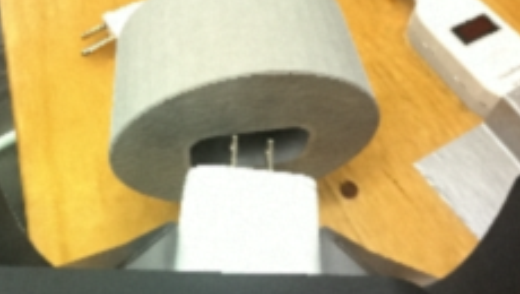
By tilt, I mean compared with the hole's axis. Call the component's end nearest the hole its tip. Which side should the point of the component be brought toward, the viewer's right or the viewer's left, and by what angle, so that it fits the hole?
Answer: The viewer's left, 11°
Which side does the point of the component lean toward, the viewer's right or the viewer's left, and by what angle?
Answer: The viewer's right, 11°
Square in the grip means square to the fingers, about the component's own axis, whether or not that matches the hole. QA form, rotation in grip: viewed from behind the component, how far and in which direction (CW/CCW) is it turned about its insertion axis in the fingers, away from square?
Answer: 11° CW
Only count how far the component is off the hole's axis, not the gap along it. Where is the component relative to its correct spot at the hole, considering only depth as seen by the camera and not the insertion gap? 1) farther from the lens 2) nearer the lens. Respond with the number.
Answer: 2
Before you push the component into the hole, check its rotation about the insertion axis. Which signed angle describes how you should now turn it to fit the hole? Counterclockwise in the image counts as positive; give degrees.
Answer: +8°
